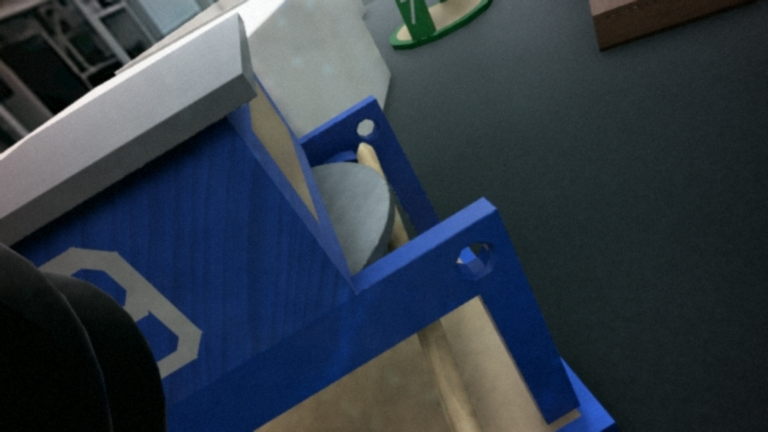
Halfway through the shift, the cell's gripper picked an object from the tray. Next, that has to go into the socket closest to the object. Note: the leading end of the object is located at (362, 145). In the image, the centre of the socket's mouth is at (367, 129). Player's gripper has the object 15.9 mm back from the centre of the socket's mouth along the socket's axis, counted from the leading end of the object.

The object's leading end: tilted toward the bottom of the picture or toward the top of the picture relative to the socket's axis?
up
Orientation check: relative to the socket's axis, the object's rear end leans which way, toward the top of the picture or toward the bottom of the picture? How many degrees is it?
17 degrees down
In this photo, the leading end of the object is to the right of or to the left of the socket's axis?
left
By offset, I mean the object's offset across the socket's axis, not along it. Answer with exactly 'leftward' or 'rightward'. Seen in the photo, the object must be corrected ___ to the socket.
rightward
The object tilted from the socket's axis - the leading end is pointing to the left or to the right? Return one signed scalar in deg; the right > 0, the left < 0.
1
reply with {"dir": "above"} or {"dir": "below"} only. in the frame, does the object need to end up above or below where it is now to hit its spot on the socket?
{"dir": "above"}
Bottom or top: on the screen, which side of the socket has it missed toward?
bottom
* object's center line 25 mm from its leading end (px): (375, 180)
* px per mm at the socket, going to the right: 2.0
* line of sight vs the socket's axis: 23 degrees
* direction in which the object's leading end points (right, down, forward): [-0.25, -0.69, 0.68]
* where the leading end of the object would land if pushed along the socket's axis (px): (355, 134)
